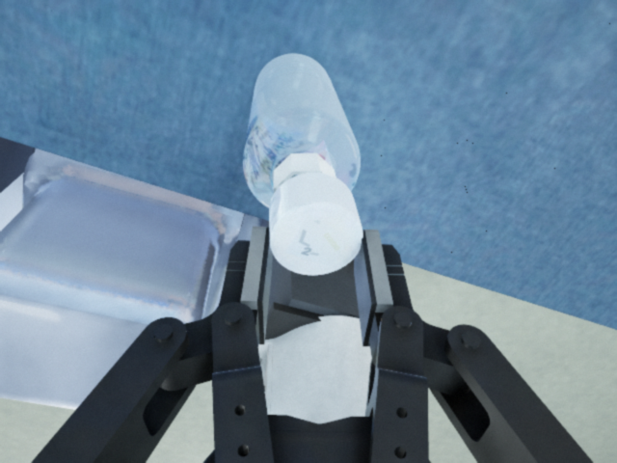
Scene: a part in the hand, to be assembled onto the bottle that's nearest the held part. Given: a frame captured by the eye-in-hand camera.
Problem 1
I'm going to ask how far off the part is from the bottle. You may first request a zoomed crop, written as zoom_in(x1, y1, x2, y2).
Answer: zoom_in(250, 120, 390, 260)
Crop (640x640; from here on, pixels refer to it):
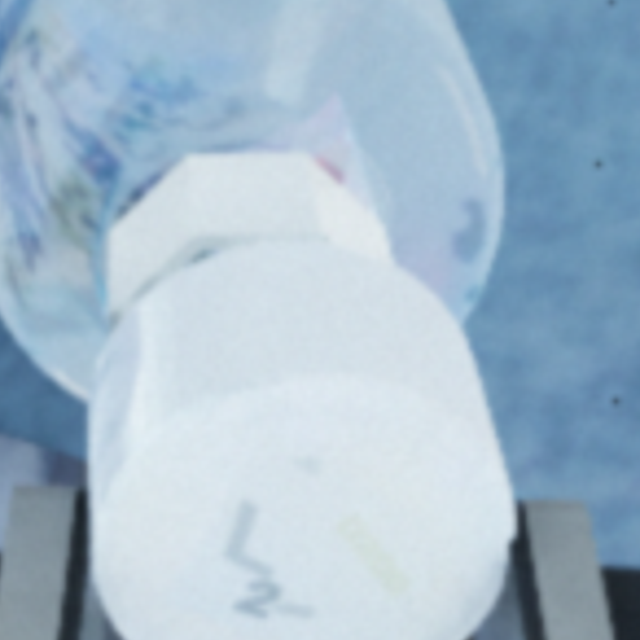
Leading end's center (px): (282, 400)
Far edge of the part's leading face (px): (298, 548)
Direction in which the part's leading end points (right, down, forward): [-0.08, -0.62, 0.78]

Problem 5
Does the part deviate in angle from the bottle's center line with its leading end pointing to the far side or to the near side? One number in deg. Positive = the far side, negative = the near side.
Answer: -5
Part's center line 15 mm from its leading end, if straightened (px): (293, 495)
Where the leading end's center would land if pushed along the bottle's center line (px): (278, 372)
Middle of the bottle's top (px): (259, 369)
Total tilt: 6°
